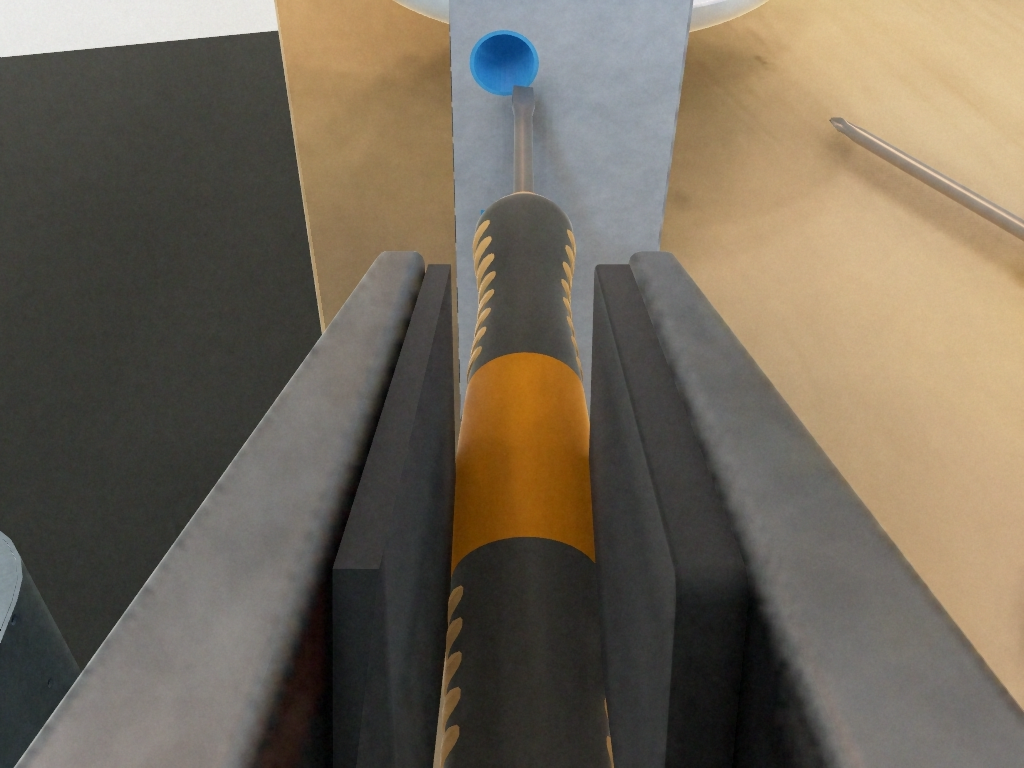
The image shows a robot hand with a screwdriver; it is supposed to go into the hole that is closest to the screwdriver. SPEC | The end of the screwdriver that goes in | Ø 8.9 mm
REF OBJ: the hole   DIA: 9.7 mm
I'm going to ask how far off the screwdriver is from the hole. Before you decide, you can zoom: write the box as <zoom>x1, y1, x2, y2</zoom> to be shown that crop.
<zoom>430, 0, 620, 190</zoom>
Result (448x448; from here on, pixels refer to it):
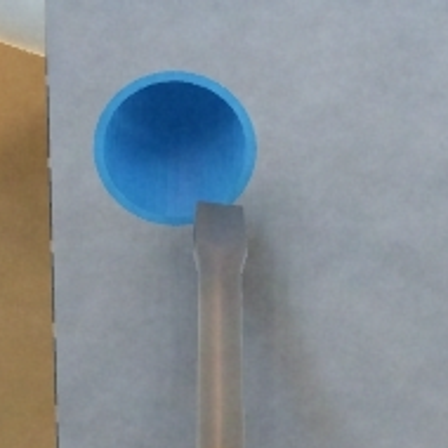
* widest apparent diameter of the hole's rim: 144 px
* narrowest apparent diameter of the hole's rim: 135 px
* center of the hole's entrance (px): [174, 150]
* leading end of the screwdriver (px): [219, 208]
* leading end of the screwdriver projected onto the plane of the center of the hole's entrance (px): [219, 185]
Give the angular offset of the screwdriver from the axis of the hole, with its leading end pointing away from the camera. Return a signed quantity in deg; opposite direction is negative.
1
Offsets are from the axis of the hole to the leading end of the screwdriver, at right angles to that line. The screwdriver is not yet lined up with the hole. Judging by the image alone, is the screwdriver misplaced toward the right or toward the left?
Toward the right
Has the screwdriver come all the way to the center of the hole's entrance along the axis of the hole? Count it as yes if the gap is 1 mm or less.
no
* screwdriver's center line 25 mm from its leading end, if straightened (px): [217, 404]
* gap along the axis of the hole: 3 mm
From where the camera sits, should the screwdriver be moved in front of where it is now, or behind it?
in front
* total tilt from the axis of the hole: 1°
